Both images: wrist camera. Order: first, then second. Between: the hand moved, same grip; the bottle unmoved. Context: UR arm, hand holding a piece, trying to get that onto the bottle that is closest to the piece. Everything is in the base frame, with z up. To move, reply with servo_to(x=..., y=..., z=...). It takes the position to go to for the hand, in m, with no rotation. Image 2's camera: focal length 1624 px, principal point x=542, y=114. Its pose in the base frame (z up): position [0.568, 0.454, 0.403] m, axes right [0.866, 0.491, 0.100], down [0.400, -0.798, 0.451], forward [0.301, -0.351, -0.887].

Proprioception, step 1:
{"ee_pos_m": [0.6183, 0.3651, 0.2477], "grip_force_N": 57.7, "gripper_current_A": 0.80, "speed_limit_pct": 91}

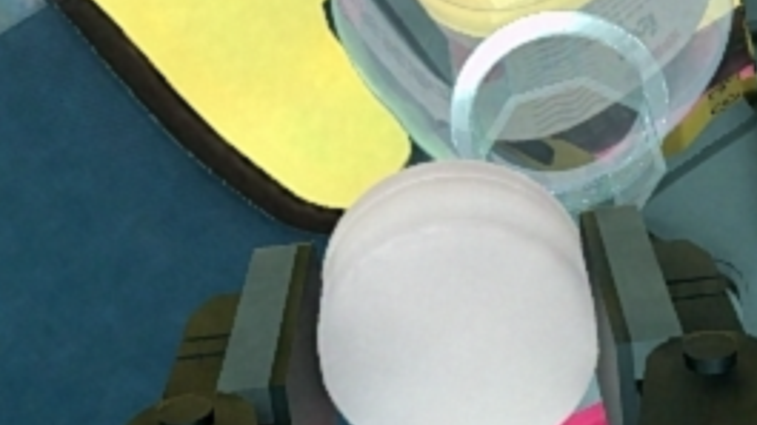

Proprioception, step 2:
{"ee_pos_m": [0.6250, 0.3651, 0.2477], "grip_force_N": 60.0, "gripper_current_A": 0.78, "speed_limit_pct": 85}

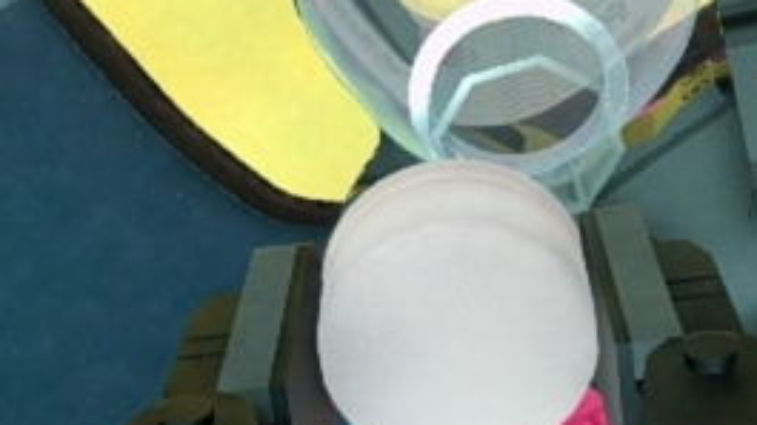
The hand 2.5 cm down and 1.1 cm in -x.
servo_to(x=0.6140, y=0.3651, z=0.2227)

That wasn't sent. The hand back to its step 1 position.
servo_to(x=0.6183, y=0.3651, z=0.2477)
